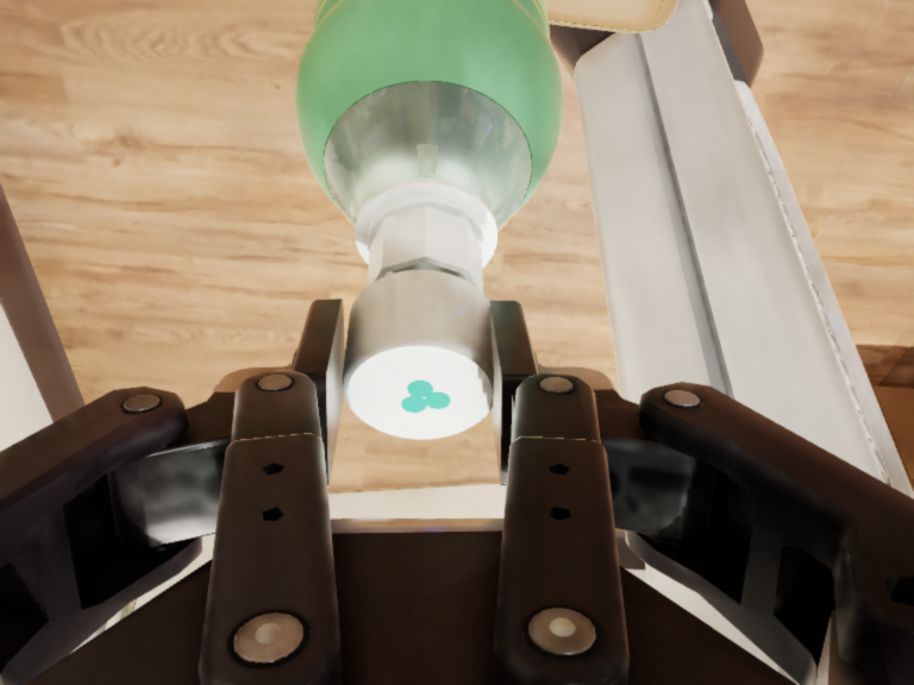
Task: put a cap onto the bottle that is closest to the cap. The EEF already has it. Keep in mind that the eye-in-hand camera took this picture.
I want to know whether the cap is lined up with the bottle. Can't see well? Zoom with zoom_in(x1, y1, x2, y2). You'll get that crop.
zoom_in(330, 220, 550, 440)
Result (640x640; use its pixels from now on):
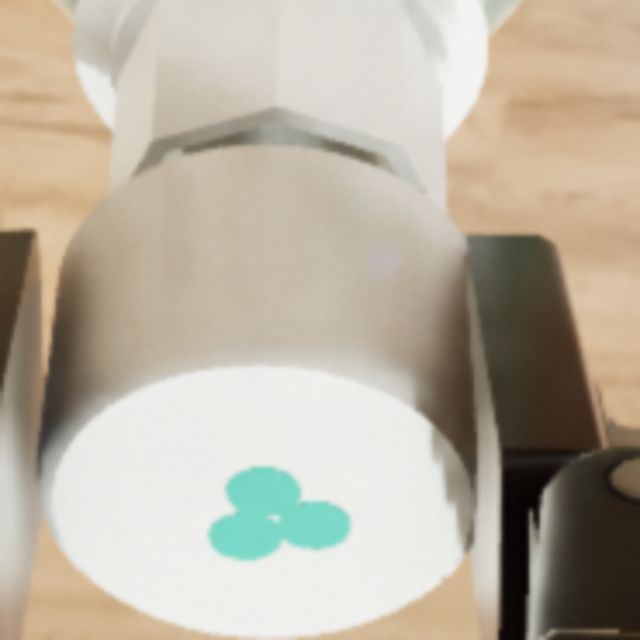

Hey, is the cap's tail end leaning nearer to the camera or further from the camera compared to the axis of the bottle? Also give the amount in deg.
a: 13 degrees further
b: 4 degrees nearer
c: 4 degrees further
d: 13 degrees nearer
b
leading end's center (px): (270, 304)
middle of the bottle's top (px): (277, 230)
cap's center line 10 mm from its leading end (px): (266, 409)
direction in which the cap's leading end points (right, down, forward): [0.00, -0.72, 0.69]
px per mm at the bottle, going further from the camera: 9.4
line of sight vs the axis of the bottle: 47 degrees
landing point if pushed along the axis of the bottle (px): (273, 230)
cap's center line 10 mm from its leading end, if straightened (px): (265, 415)
